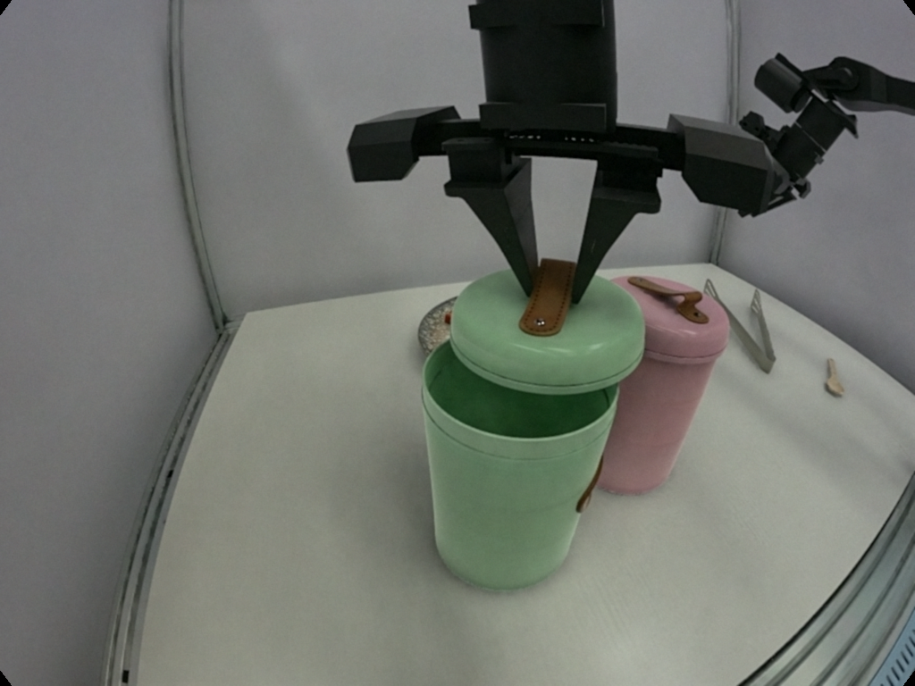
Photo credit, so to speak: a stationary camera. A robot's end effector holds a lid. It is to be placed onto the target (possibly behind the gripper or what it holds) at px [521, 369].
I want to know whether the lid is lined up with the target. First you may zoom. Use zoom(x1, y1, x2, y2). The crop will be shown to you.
zoom(320, 190, 680, 550)
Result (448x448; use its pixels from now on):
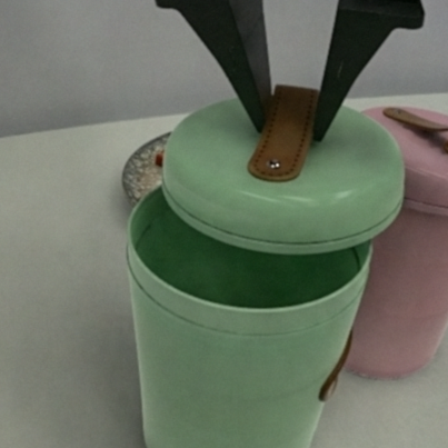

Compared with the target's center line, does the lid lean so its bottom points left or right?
Right

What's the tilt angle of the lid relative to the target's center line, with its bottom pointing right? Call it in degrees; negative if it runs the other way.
1.9

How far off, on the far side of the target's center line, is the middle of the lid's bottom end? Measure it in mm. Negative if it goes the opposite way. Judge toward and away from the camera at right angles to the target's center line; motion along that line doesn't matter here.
31.1

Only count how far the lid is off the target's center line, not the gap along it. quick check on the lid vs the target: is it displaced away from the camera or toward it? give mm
away from the camera, 31.1 mm

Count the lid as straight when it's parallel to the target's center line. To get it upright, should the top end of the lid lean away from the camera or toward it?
away

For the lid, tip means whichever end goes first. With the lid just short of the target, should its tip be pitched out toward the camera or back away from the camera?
Out toward the camera

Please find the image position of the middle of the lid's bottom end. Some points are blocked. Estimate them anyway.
(283, 176)

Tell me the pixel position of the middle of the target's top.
(250, 223)

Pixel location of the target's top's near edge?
(236, 310)

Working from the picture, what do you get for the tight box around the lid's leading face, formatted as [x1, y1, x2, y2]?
[163, 125, 402, 255]

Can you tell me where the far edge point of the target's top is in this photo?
(259, 166)

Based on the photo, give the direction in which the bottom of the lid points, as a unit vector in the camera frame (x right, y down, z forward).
[0.06, 0.84, 0.54]

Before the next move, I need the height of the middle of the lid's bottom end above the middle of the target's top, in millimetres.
7.0

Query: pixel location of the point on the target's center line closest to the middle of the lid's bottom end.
(252, 209)

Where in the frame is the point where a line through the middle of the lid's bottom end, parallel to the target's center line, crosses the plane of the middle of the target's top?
(281, 189)
